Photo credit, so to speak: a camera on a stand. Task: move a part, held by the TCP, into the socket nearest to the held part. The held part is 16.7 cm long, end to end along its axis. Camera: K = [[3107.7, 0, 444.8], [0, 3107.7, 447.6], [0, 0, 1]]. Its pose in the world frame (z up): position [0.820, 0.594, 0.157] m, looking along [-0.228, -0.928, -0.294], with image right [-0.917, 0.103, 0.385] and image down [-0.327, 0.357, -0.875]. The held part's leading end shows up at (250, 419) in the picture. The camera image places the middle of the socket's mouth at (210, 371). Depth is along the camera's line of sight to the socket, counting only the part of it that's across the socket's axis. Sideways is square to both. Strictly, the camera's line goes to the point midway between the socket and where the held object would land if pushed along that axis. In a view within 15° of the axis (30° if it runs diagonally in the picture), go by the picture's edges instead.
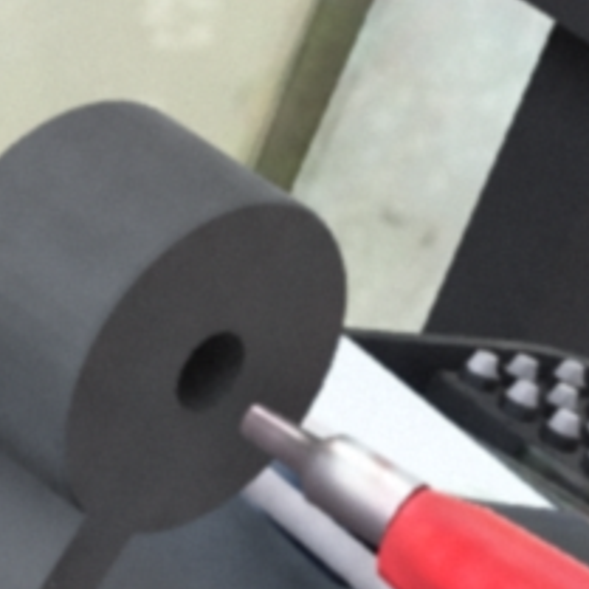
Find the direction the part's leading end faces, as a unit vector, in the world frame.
[0.81, -0.59, 0.00]
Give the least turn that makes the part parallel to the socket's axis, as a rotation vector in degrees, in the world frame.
[0, 0, -11]
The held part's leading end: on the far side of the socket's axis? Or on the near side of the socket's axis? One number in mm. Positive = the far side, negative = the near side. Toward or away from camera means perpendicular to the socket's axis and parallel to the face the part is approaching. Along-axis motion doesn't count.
3.8
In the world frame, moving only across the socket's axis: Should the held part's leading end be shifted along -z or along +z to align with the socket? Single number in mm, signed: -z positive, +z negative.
-2.6
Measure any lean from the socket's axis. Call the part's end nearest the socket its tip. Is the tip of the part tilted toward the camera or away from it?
toward
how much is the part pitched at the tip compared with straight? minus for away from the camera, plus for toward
+10°
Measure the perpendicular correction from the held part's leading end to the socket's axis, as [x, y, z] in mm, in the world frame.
[2.2, 2.0, 2.6]
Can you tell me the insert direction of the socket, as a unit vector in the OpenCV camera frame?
[-0.70, -0.48, 0.52]
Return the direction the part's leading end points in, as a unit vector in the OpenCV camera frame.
[-0.80, -0.48, 0.36]
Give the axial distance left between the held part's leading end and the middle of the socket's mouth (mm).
3.5
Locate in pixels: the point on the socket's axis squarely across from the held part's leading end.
(238, 391)
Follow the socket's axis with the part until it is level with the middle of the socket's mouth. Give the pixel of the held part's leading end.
(222, 399)
